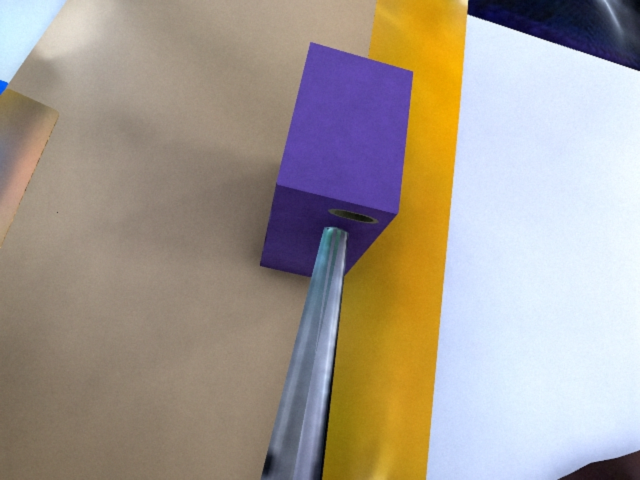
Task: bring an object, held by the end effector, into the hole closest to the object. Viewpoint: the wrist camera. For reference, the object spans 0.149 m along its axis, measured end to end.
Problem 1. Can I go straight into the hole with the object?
Not yet. Move the object 4.3 mm to the right and 6.2 mm toward the viewer. Then guide it straight in.
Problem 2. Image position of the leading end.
x=337, y=228
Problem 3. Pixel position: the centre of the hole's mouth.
x=353, y=216
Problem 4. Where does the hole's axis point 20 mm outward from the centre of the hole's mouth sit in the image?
x=343, y=280
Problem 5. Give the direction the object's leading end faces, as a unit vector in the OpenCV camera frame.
[0.18, -0.90, 0.40]
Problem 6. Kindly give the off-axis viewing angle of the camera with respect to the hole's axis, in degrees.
63°
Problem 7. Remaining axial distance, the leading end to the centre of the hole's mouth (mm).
1.8 mm
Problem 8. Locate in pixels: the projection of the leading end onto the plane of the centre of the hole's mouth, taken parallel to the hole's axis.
x=337, y=223
